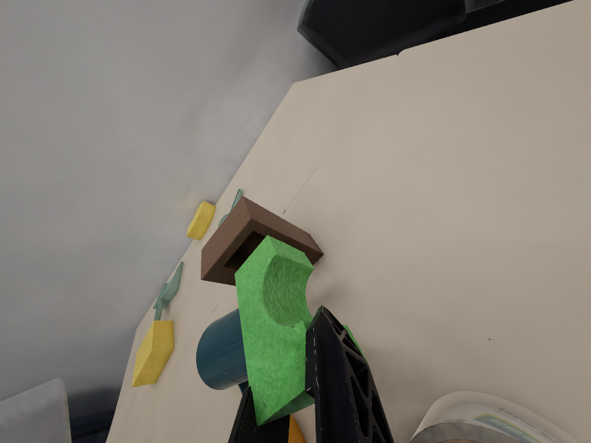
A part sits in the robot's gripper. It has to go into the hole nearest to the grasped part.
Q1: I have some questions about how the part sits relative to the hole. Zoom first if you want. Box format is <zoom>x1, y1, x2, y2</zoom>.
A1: <zoom>120, 160, 380, 420</zoom>
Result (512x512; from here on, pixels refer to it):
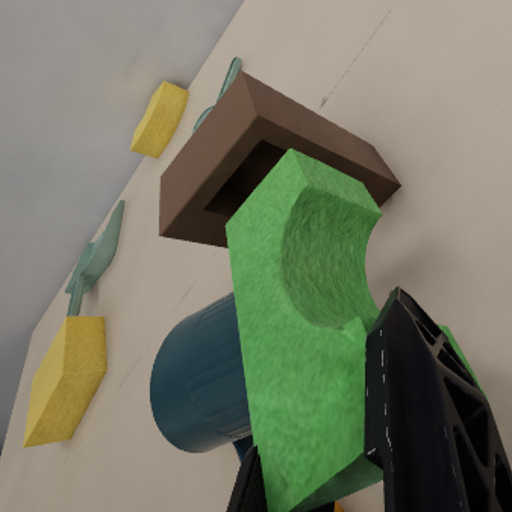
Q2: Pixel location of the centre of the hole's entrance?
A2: [269, 188]
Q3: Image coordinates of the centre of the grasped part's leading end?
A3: [297, 201]
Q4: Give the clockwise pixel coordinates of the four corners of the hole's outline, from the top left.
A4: [261, 139], [330, 169], [276, 228], [202, 210]
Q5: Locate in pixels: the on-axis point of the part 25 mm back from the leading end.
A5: [312, 242]
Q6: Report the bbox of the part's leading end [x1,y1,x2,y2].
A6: [224, 146, 362, 243]
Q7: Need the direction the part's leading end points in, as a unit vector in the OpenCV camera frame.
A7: [-0.36, -0.54, 0.76]
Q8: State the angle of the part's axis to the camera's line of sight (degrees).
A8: 49
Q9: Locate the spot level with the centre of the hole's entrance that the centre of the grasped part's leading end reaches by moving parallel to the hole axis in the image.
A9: [284, 167]
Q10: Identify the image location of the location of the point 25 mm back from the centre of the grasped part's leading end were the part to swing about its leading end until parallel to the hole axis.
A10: [313, 242]
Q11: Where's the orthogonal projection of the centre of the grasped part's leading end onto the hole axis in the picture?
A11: [280, 223]
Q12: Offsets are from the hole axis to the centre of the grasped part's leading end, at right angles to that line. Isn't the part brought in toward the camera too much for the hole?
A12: Yes
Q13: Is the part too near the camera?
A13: Yes
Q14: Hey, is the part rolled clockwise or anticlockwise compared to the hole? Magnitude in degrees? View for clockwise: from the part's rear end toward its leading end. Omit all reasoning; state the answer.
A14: 0°
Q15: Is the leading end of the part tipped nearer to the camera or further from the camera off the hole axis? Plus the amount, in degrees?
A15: 2° further
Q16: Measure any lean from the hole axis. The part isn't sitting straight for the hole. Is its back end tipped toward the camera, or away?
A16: Toward
